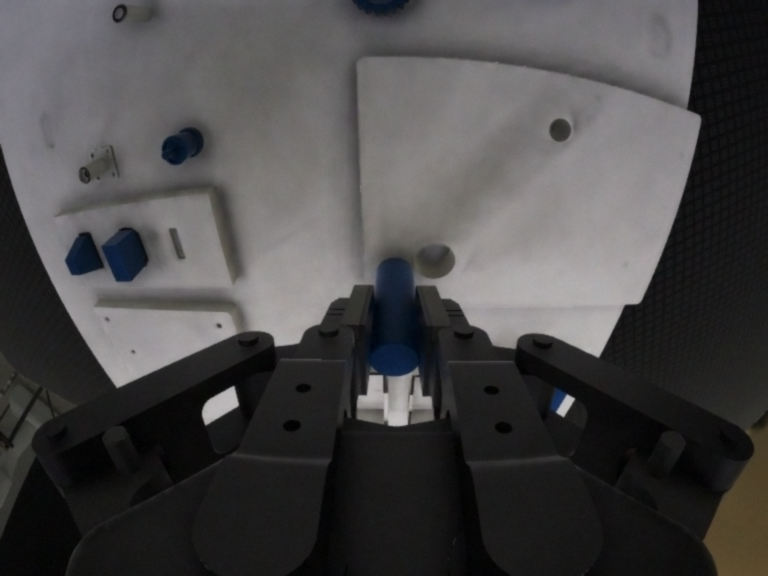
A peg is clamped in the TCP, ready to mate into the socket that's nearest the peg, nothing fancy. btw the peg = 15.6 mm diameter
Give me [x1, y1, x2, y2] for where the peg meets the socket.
[290, 200, 510, 420]
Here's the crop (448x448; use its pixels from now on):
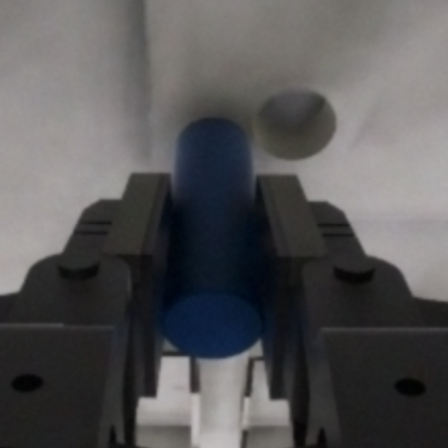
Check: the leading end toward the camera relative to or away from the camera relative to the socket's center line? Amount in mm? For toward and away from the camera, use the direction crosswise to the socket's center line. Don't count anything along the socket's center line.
Away, 1.0 mm
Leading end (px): [213, 149]
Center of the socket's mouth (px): [295, 125]
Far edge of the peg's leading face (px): [217, 180]
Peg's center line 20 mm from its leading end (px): [213, 209]
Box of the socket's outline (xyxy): [253, 89, 336, 159]
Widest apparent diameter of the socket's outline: 83 px
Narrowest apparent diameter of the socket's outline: 70 px
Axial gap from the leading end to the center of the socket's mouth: 4.1 mm
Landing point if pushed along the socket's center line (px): [213, 138]
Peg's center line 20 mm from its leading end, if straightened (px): [214, 211]
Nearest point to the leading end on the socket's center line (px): [297, 136]
